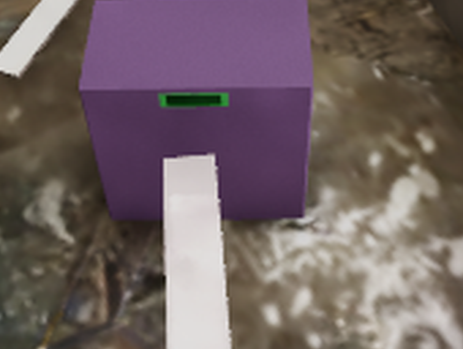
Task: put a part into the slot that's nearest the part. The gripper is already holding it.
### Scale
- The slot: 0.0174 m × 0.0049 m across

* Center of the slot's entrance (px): (193, 100)
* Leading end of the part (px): (189, 159)
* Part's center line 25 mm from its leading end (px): (192, 221)
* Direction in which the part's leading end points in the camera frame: [-0.04, -0.67, 0.74]
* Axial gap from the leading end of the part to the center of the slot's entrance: 22.0 mm
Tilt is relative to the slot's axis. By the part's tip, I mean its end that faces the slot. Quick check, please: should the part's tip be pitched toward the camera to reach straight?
Yes
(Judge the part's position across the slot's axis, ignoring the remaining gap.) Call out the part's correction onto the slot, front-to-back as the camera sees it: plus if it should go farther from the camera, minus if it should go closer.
-2.2 mm
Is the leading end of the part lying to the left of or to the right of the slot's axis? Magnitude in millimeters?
0.3 mm left
